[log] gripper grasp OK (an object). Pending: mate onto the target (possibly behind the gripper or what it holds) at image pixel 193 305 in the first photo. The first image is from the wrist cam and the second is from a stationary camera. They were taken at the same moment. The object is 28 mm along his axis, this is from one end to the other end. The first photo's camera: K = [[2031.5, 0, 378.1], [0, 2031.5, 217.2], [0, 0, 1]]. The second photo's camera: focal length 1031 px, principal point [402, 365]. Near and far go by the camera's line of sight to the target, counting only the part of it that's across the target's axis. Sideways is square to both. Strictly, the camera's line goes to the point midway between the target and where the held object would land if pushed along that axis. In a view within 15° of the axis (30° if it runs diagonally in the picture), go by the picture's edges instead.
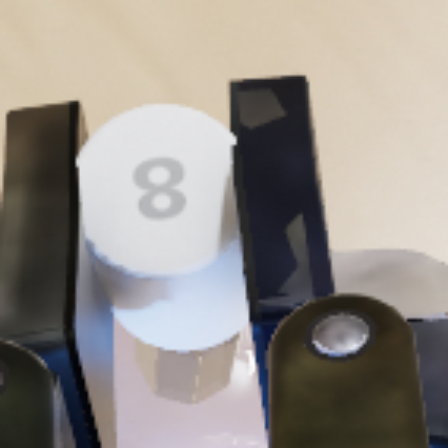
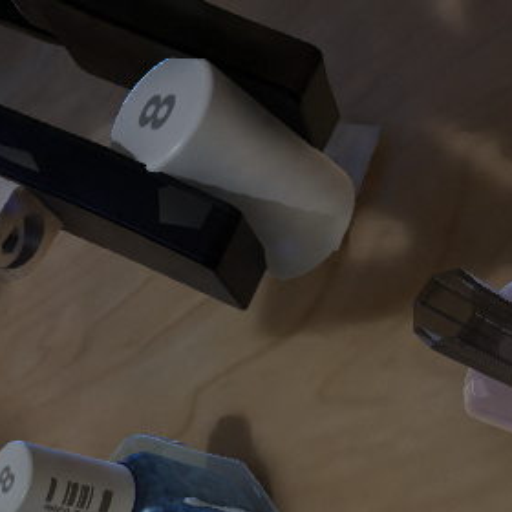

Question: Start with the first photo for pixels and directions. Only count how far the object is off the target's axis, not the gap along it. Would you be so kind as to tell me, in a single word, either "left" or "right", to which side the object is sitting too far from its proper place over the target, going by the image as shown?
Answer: left
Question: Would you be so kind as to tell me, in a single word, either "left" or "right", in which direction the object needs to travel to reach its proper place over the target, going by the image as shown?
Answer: right
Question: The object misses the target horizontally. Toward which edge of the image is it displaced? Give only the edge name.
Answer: left
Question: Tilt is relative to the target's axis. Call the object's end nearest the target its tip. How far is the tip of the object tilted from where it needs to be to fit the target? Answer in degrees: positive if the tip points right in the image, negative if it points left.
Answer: +6°
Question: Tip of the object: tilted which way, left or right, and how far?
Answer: 6° to the right
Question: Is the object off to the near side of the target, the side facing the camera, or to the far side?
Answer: near
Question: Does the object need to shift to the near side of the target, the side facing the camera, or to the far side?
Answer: far
